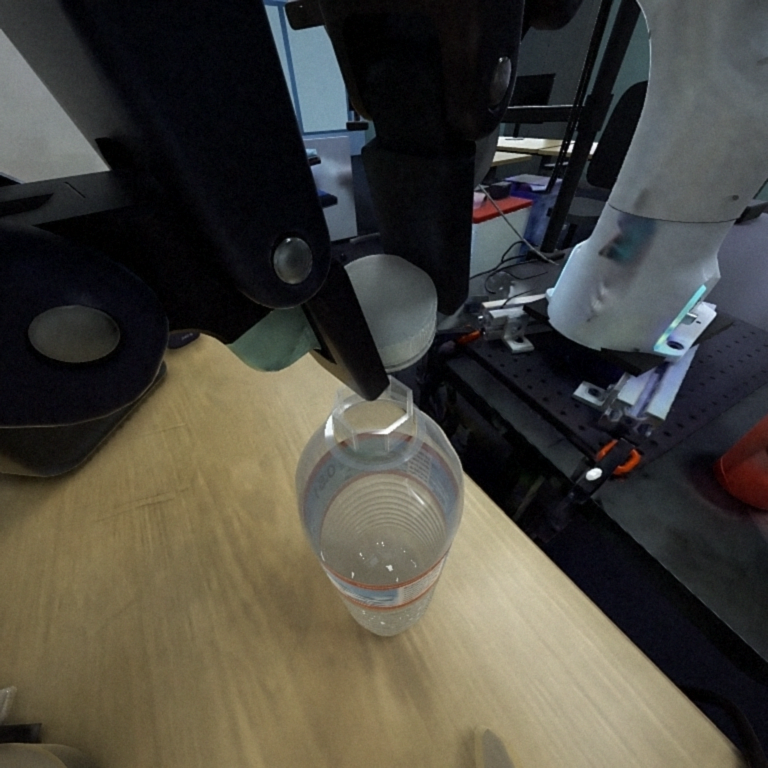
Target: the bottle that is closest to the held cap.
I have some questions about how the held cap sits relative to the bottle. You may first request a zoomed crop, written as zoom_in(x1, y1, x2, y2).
zoom_in(280, 220, 510, 450)
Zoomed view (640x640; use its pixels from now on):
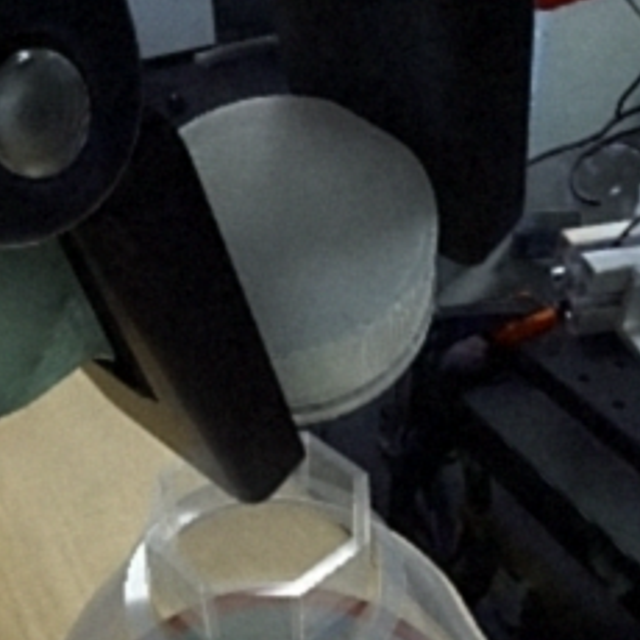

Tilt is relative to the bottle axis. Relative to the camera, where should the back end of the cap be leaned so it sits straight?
Away from the camera

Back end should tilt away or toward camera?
away

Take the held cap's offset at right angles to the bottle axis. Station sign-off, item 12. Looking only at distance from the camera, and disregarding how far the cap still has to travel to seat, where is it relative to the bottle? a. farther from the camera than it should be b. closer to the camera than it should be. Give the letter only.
a

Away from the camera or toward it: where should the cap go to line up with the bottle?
Toward it

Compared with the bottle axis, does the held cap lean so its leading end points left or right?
Right

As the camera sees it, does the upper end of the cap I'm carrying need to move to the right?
Yes
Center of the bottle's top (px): [258, 504]
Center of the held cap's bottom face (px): [285, 293]
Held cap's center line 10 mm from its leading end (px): [277, 230]
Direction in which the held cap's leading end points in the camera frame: [0.07, 0.37, 0.93]
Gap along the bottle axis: 15.6 mm
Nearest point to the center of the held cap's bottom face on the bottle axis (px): [248, 382]
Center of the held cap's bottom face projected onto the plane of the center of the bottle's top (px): [290, 412]
